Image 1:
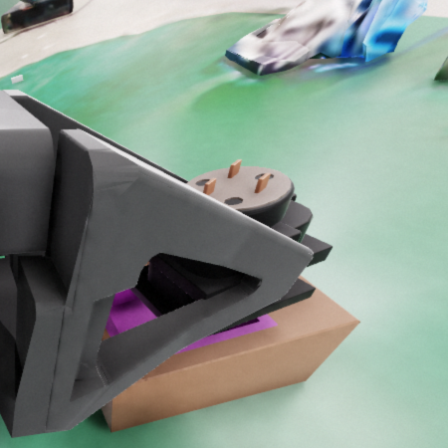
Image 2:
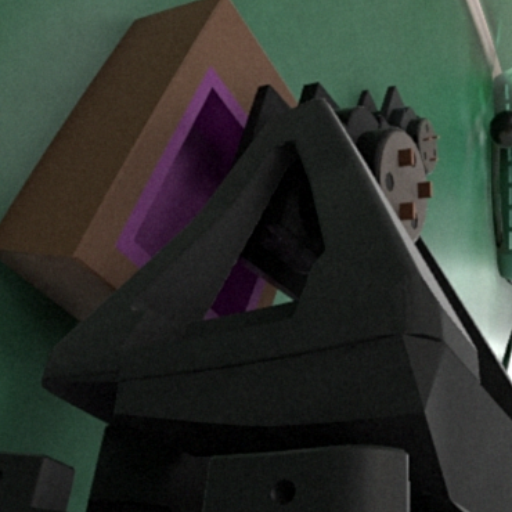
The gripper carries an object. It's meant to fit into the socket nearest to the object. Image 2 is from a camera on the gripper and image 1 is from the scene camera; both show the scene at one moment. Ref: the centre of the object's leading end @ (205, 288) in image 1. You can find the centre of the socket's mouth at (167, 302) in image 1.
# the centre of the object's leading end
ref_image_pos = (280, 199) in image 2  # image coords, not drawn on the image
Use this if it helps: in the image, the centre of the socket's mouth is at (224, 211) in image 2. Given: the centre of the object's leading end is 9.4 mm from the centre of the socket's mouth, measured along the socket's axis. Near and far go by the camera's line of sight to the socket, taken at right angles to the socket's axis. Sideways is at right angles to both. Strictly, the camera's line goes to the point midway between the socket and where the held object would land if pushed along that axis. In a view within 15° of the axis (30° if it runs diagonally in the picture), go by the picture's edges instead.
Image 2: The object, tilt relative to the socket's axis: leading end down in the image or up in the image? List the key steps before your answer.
Leading end at (280, 199)
30 mm back along its center line: (383, 189)
If it were straight, that would be at (386, 193)
The difference has a component of 4.1 px up in the image
At about 4.26 px/mm, that's 4.1 / 4.26 = 1.0 mm
Its rear end leans asin(1.0 / 30) = 2° that way, so its leading end points down in the image
Answer: down

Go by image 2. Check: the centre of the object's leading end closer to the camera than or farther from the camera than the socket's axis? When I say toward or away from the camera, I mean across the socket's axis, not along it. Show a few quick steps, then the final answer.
Image 2: leading end at (280, 199), socket at (224, 211)
Image 1: leading end at (205, 288), socket at (167, 302)
Let g be the gap along the axis, d the offset away from image 2's camera, and s the offset downward in image 2
s ≈ -2.7 mm
In image 2 it looks 14.5 mm out along the axis: 0.78 g + 0.63 d + 0.01 s = 14.5
In image 1 it looks 11.7 mm across the axis (right is positive): 0.94 d - 0.34 s = 11.7
Solving: g = 9.4 mm, d = 11.5 mm
Answer: farther

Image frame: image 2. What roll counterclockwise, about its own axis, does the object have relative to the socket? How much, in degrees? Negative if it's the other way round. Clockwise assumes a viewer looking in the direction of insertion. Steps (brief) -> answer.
Across its leading end, its midline runs from (258, 276) to (299, 130)
Matched to the socket, that would run from (252, 272) to (303, 135)
So it's rolled about 6° counterclockwise
Answer: 6

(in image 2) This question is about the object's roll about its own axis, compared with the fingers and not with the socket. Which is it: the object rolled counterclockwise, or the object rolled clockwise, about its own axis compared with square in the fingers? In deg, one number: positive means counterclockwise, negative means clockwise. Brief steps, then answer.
Across its leading end, its midline runs from (258, 276) to (299, 130)
Square in the fingers, that would run from (252, 272) to (303, 135)
So it's rolled about 6° counterclockwise
Answer: 6

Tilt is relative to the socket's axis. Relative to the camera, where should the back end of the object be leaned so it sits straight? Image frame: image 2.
Away from the camera

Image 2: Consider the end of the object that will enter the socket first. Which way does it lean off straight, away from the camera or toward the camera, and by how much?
Away from the camera, 3°
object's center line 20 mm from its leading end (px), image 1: (218, 238)
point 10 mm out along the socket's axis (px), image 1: (171, 282)
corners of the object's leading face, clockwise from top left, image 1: (122, 282), (221, 243), (311, 297), (184, 345)
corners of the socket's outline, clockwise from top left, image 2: (212, 86), (290, 189), (237, 331), (133, 240)
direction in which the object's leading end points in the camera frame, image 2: [-0.80, 0.16, 0.57]
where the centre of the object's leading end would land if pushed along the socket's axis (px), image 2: (250, 200)
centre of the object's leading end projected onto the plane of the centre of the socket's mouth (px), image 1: (199, 307)
